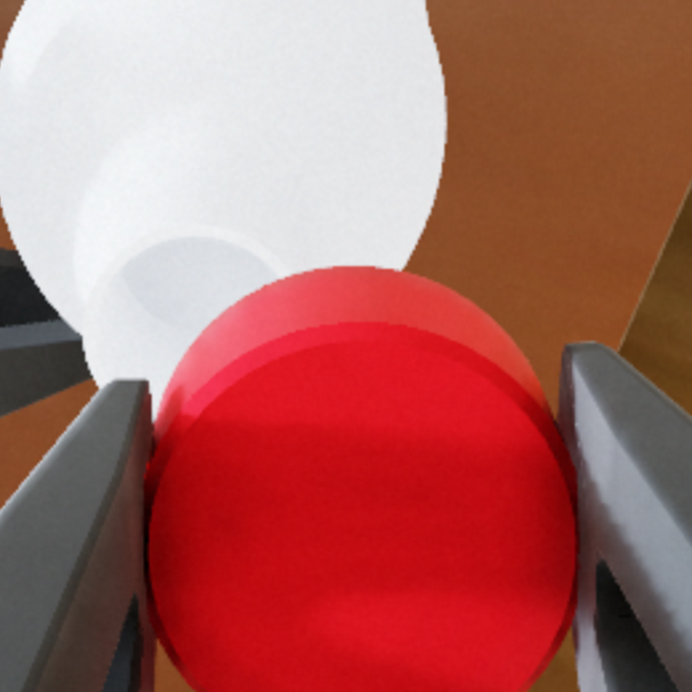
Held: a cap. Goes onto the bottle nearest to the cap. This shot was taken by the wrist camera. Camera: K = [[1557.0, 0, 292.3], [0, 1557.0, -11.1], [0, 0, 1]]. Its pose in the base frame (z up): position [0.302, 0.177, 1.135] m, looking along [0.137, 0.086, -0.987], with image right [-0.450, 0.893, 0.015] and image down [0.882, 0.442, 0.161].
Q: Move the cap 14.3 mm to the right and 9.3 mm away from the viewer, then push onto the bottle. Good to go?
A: No. That move goes the wrong way. Swing the cap's rear end 5.0° away from the viewer, pivoting on its leading end. Shift the cap 14.3 mm to the left and 9.3 mm away from the viewer. Then push it straight on.

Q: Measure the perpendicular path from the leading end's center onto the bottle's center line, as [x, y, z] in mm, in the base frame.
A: [14.6, -8.8, 0.0]

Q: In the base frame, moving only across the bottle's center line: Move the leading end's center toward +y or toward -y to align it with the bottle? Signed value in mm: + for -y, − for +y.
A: 8.8

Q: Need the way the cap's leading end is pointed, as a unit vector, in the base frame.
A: [0.07, 0.05, -1.00]

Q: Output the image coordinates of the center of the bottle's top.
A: (195, 333)

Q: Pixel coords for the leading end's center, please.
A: (352, 463)

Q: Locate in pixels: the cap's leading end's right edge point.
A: (555, 466)

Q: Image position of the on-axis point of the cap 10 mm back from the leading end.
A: (358, 517)

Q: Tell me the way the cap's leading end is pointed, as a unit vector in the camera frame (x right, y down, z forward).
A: [0.00, -0.07, 1.00]

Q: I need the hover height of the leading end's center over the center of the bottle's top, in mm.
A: 49.3

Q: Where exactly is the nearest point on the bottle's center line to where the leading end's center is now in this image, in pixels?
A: (166, 574)

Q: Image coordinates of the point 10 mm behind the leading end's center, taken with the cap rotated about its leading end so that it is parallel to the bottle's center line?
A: (360, 529)

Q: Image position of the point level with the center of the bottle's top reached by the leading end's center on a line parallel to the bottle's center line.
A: (328, 252)

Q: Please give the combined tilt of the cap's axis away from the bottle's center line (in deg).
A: 5.1
